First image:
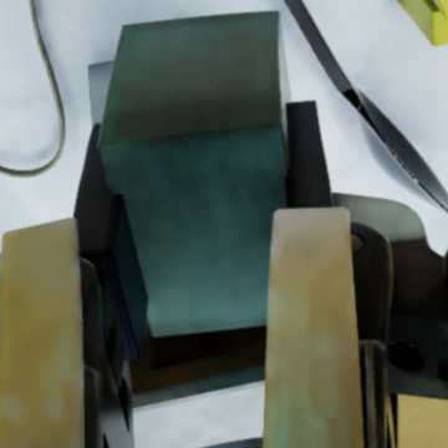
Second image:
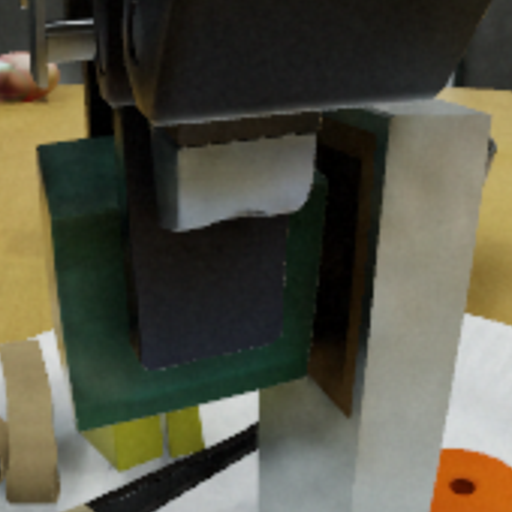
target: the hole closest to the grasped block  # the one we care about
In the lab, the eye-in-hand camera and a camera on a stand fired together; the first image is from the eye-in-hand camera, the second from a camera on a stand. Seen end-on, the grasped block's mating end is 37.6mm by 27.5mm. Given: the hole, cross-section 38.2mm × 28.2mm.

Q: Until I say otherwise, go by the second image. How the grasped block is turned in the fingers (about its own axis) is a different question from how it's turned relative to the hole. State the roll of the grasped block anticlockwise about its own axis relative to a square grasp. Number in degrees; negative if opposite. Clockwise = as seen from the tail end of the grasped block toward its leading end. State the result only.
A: -2
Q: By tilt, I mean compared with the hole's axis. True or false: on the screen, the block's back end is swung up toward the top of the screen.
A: False
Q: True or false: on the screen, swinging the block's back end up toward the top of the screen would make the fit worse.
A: False
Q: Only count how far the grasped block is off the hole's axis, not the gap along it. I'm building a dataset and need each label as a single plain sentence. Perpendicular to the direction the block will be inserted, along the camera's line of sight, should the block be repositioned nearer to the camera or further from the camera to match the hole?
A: It should be repositioned nearer to the camera.
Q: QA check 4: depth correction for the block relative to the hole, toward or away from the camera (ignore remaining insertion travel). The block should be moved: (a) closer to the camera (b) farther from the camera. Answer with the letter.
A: a
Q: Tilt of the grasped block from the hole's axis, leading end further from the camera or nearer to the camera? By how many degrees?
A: 0°
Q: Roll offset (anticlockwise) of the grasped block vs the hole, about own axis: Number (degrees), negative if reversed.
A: -10
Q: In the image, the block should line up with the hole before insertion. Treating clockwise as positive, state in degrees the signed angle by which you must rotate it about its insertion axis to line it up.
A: -10°
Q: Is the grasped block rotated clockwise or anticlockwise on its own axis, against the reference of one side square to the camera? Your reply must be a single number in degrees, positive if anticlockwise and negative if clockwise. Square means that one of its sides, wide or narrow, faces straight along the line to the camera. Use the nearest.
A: -34
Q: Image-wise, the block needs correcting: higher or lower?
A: Lower
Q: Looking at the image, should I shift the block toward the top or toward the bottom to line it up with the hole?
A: Shift it toward the bottom of the image.
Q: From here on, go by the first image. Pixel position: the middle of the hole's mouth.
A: x=216, y=278
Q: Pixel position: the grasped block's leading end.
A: x=232, y=262
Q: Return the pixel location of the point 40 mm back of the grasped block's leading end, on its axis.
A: x=194, y=71
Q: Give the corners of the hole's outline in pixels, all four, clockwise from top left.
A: x=132, y=227, x=273, y=199, x=312, y=336, x=148, y=370
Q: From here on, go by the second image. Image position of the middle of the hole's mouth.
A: x=311, y=250
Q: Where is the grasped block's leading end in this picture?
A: x=286, y=245
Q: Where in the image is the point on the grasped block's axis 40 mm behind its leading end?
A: x=51, y=284
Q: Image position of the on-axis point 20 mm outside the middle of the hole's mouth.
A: x=197, y=264
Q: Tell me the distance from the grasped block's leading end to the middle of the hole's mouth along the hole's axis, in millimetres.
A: 3.1 mm
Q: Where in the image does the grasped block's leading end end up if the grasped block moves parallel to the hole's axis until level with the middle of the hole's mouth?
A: x=302, y=243
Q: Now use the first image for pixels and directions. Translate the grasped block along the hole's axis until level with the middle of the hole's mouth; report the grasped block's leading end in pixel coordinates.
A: x=234, y=274
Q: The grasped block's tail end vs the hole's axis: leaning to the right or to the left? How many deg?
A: left, 1°
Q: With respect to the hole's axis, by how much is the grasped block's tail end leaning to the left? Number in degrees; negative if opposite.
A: 1
